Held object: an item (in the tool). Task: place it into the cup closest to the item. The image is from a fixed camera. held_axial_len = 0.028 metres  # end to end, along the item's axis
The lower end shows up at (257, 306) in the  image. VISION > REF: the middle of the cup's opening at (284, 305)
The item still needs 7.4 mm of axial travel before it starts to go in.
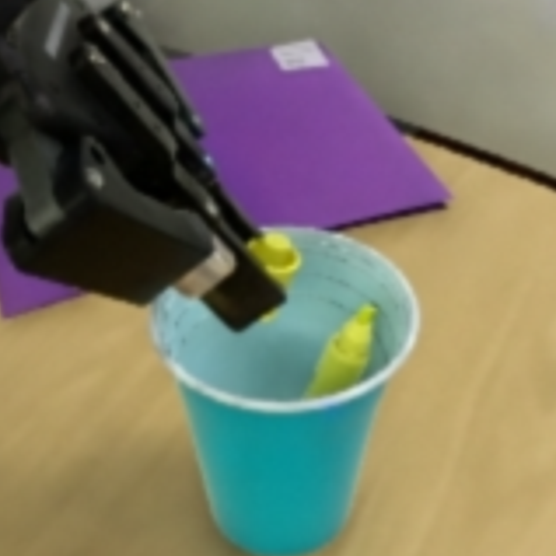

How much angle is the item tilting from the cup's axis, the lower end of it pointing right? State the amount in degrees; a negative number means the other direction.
-13
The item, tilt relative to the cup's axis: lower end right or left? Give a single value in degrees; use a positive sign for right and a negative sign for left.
-13
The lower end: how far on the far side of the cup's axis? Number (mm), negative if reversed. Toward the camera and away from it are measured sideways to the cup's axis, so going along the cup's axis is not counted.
-9
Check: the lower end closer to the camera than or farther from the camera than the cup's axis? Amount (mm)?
Closer, 9 mm
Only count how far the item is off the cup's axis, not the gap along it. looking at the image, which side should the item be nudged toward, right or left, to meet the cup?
right
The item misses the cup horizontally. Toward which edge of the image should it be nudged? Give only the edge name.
right
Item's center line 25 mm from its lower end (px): (275, 247)
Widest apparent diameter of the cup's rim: 255 px
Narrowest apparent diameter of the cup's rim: 171 px
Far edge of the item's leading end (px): (257, 293)
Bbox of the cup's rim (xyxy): [156, 229, 411, 400]
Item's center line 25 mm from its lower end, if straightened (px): (258, 249)
